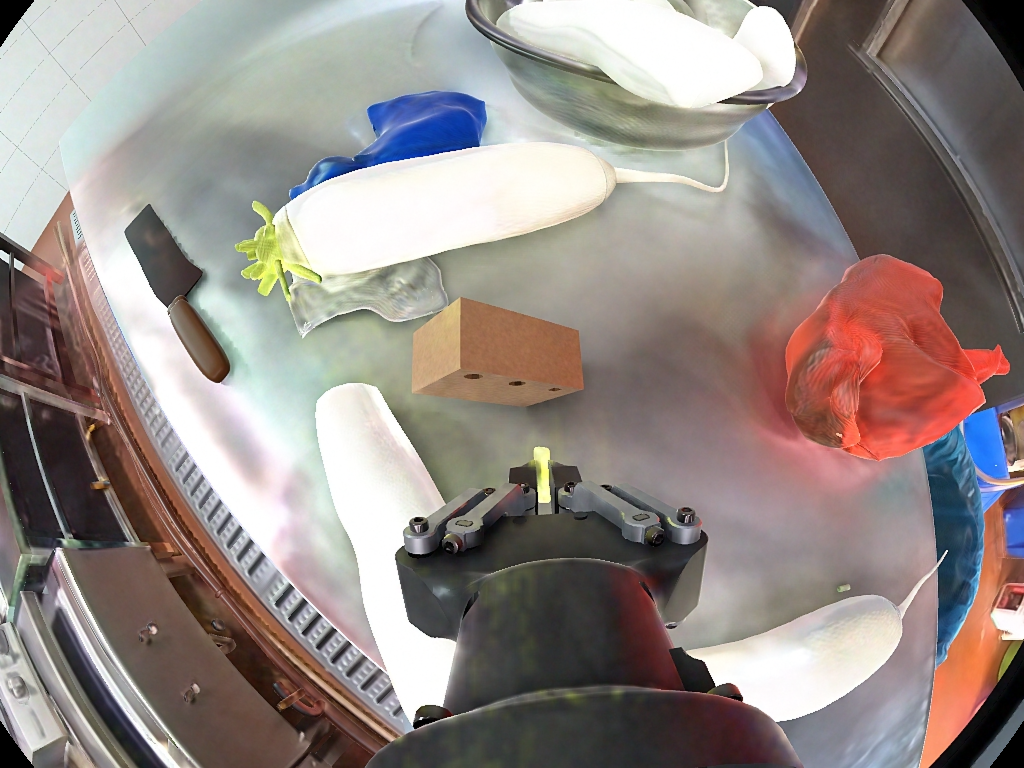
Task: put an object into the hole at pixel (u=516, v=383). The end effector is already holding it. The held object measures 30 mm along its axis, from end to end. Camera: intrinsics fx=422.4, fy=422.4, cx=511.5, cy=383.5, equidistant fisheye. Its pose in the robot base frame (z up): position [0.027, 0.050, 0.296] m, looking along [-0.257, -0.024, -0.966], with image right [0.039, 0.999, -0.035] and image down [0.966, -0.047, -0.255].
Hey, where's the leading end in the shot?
(541, 447)
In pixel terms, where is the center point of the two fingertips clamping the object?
(541, 463)
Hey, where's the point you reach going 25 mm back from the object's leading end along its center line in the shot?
(542, 492)
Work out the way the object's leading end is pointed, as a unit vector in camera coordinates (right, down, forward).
[-0.04, -1.00, 0.06]
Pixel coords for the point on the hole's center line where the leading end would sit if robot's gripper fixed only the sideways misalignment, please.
(519, 445)
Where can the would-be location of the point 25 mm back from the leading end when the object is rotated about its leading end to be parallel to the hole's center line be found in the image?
(543, 493)
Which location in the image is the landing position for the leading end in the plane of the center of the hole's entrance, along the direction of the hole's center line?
(537, 389)
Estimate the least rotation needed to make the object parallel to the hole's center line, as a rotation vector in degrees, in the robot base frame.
[0, -12, 1]
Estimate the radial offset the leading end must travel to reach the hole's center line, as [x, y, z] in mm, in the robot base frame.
[0.0, -11.3, 14.3]
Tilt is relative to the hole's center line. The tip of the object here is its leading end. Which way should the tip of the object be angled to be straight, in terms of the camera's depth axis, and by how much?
Away from the camera, 12°
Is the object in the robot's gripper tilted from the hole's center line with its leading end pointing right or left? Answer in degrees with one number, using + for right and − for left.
1
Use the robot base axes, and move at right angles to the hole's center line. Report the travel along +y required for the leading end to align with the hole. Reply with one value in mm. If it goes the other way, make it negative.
-11.3
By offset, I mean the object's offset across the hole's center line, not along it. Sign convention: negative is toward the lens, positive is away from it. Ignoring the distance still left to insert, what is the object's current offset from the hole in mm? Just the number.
14.5
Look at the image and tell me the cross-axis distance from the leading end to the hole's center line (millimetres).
18.2 mm
